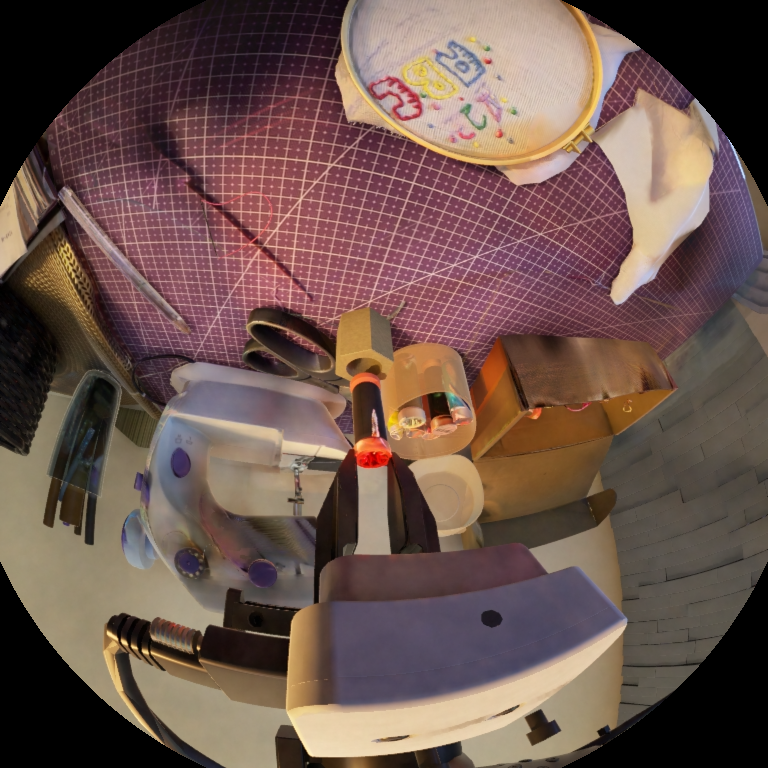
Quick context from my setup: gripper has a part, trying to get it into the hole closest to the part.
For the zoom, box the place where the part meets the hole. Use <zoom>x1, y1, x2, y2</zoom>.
<zoom>240, 310, 450, 520</zoom>
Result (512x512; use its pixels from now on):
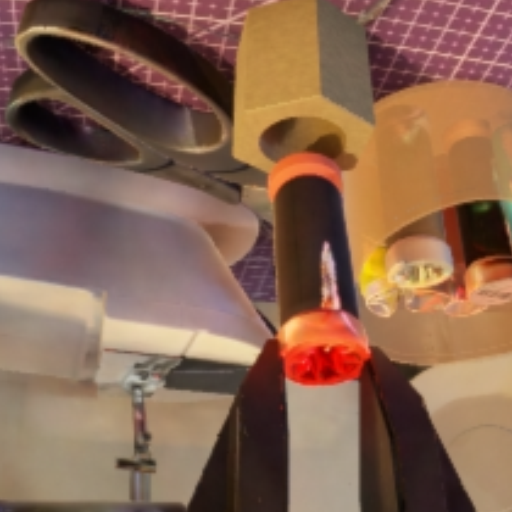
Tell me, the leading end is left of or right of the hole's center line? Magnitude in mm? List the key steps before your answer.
Leading end at (305, 179), hole at (302, 143)
Gap along the axis ≈ 6.7 mm
Pushed straight in, it lands at (304, 158)
Its miss has a component of 1.2 px right
Scale that way ≈ 3.91 px/mm
Offset = 1.2 / 3.91 = 0.3 mm
So: right, 0.3 mm
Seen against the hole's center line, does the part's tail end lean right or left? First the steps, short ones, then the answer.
Leading end at (305, 179)
50 mm back along its center line: (322, 345)
If it were straight, that would be at (313, 369)
The difference has a component of 9.2 px right
At about 4.66 px/mm, that's 9.2 / 4.66 = 2.0 mm
Its tail end leans asin(2.0 / 50) = 2° that way, so its leading end points left
So: right
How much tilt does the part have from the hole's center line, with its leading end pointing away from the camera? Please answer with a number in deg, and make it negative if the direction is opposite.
14
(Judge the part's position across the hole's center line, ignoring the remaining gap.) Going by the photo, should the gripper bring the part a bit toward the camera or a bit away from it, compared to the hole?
A bit toward the camera, 6.8 mm.
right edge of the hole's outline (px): (346, 141)
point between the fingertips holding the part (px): (321, 347)
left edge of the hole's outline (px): (258, 144)
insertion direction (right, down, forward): [-0.07, -0.84, 0.53]
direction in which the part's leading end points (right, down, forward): [-0.11, -0.69, 0.72]
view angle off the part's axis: 43°
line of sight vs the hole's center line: 55°
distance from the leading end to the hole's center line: 6.8 mm
